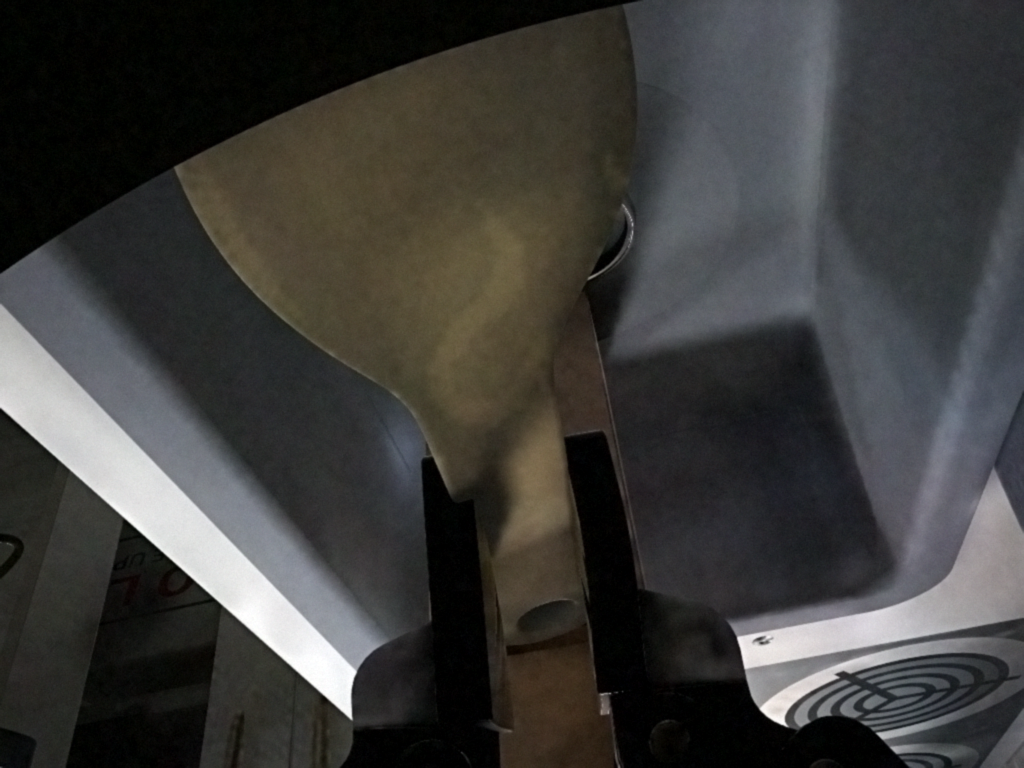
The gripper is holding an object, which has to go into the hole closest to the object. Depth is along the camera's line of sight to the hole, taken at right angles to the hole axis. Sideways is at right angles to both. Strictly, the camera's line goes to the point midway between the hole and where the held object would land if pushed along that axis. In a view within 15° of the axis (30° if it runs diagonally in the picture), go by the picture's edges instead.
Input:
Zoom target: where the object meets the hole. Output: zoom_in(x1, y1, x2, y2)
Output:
zoom_in(260, 280, 710, 730)
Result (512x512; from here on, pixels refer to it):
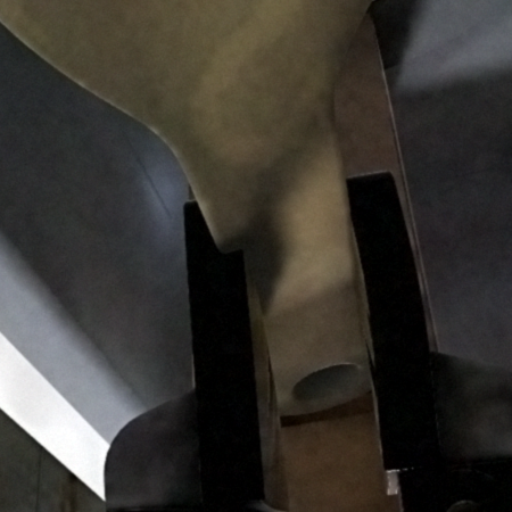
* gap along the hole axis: 0.40 cm
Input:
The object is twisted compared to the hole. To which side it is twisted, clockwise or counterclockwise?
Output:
Counterclockwise
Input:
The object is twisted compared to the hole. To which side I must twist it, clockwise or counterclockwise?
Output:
Clockwise
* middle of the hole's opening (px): (313, 394)
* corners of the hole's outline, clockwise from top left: (240, 380), (381, 355), (389, 409), (243, 434)
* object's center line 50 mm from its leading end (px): (297, 269)
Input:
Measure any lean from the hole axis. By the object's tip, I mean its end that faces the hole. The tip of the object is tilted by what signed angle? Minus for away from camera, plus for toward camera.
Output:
-6°
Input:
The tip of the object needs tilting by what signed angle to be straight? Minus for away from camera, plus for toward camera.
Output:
+6°
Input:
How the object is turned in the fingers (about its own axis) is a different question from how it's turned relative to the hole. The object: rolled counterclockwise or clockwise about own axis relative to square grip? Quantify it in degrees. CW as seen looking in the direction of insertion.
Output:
counterclockwise, 10 deg
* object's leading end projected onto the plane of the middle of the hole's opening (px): (331, 391)
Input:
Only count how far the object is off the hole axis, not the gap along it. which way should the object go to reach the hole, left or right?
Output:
left
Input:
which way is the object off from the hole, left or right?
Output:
right
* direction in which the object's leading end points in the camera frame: [0.12, 0.56, 0.82]
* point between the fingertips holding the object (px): (289, 215)
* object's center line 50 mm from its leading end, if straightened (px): (266, 248)
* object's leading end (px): (327, 383)
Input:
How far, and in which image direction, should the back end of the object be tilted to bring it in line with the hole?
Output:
3° to the left
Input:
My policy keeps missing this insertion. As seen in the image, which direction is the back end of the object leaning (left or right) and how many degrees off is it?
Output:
Right, 3 degrees
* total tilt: 7 deg
